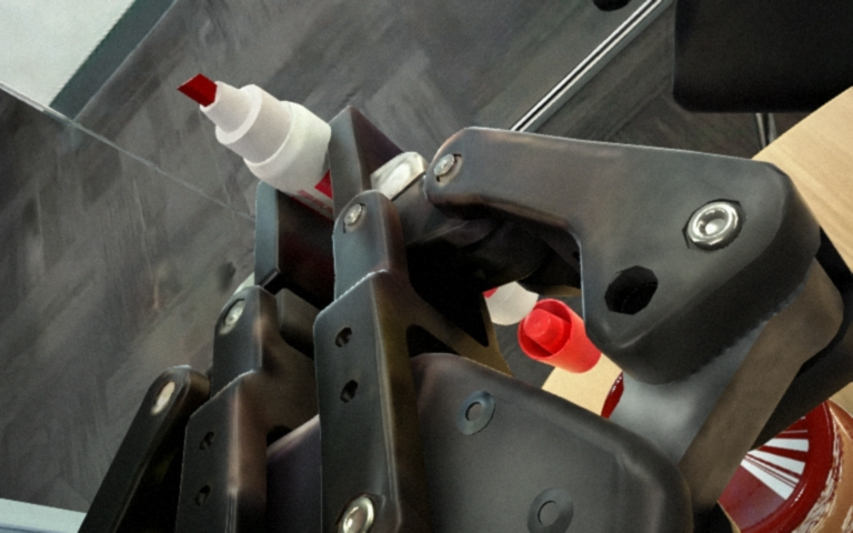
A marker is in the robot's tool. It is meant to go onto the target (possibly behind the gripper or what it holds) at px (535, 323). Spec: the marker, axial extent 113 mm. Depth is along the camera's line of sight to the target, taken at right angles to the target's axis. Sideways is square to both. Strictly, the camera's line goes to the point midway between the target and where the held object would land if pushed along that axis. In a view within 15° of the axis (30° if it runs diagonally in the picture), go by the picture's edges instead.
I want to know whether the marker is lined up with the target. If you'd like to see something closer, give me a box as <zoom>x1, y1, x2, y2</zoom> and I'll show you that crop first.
<zoom>460, 250, 580, 370</zoom>
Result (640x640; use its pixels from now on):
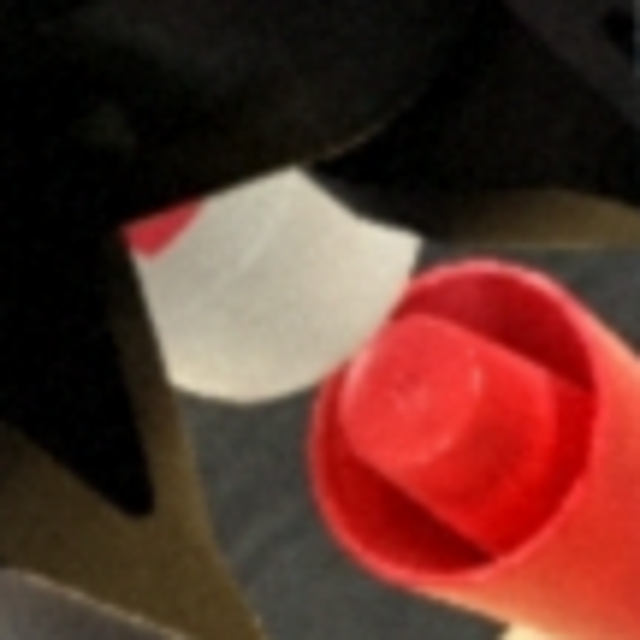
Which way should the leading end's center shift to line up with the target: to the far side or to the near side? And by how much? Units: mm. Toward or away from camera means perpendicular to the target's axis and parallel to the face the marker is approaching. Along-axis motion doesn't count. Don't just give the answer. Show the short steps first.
Leading end at (275, 241), target at (404, 391)
Gap along the axis ≈ 14.3 mm
Pushed straight on, it lands at (414, 332)
Its miss has a component of 23.7 px to the far side
Scale that way ≈ 14.85 px/mm
Offset = 23.7 / 14.85 = 1.6 mm
Answer: Near side, 1.6 mm
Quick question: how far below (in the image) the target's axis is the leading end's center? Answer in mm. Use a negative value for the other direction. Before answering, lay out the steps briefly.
Leading end at (275, 241), target at (404, 391)
Gap along the axis ≈ 14.3 mm
Pushed straight on, it lands at (414, 332)
Its miss has a component of 55.2 px toward the top of the picture
Scale that way ≈ 18.32 px/mm
Offset = 55.2 / 18.32 = 3.0 mm
Answer: -3.0
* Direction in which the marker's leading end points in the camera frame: [0.60, 0.37, 0.71]
